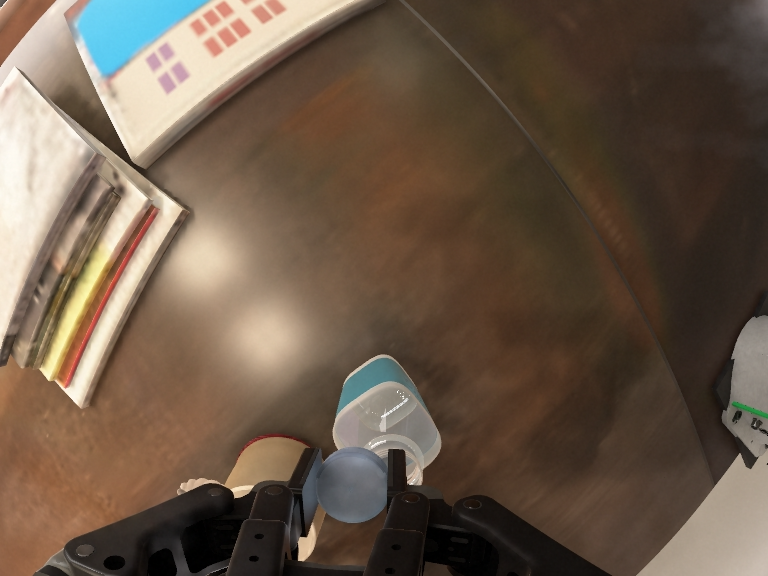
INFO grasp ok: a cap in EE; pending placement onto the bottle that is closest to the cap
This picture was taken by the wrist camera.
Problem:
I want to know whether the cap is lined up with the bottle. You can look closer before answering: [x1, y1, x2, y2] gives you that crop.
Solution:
[250, 376, 450, 576]
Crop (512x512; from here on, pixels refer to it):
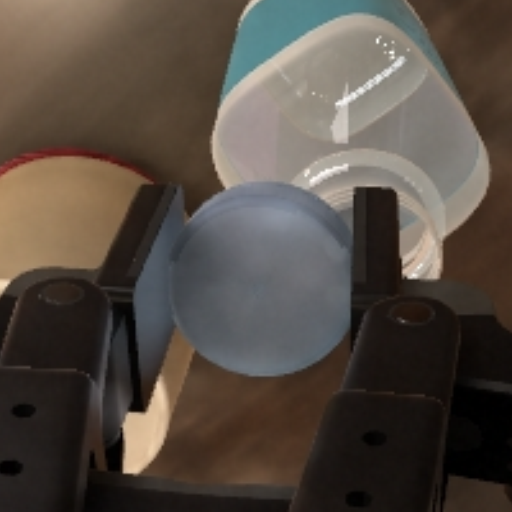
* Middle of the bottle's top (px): [367, 266]
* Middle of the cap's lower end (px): [267, 267]
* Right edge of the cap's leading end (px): [359, 265]
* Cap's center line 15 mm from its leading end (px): [260, 288]
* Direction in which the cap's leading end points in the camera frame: [0.00, 0.27, 0.96]
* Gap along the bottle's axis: 5 mm
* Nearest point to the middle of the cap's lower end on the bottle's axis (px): [369, 280]

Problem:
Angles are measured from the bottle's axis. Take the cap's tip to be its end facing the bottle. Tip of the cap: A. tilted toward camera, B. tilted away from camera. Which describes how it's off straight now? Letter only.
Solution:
B

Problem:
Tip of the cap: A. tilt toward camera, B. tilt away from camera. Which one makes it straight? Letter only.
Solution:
A

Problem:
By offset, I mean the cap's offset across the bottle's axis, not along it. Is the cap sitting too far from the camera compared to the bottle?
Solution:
No

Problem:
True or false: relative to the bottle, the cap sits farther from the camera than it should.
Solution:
False

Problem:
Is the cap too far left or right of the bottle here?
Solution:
left
